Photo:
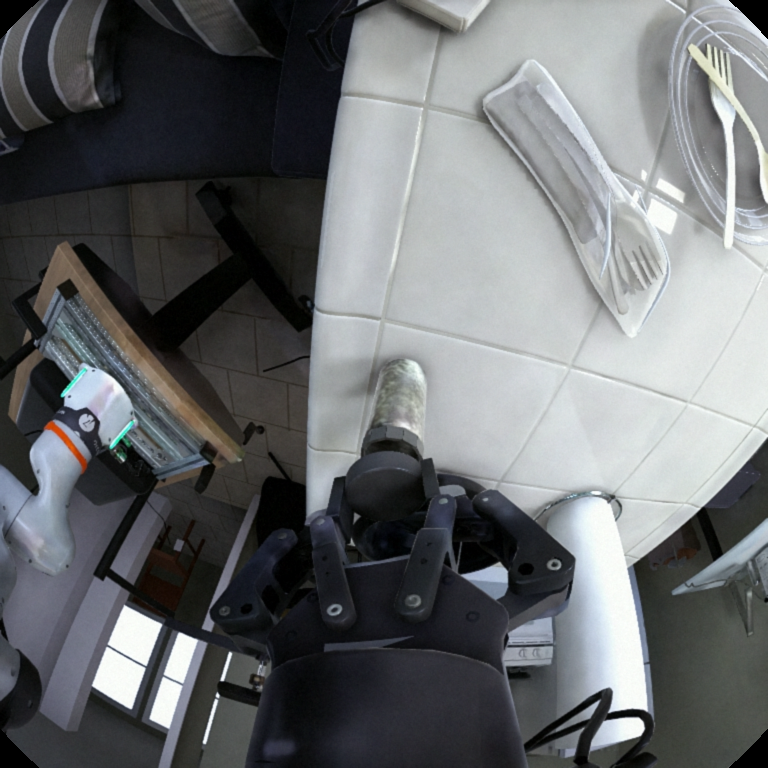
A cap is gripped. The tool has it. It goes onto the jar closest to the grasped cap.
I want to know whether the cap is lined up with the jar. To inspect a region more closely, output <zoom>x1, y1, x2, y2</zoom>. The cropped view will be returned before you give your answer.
<zoom>330, 400, 460, 530</zoom>
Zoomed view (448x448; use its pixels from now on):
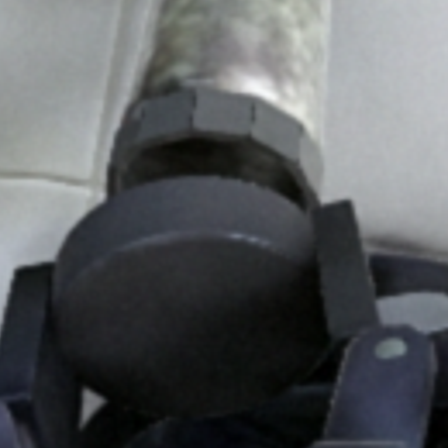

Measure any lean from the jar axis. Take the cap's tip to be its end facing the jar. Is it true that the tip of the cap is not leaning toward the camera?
Yes

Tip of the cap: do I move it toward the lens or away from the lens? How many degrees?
Toward the lens, 7.5°

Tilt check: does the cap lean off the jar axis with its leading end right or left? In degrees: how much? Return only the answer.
9.9 degrees left

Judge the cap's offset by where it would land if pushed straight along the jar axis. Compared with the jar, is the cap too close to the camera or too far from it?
Too close

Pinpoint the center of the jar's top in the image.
x=210, y=206

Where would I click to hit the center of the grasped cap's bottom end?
x=191, y=276

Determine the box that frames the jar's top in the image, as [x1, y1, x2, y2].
[104, 130, 318, 273]

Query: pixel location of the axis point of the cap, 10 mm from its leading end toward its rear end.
x=195, y=321

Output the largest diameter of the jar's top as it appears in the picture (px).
216

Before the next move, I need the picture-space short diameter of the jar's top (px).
138

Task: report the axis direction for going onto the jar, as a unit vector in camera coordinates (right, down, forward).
[0.13, -0.61, 0.79]

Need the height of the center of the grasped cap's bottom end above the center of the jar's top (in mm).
21

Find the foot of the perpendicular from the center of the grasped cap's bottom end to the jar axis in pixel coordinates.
x=196, y=300

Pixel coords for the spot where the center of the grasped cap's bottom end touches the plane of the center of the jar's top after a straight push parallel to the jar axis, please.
x=206, y=181
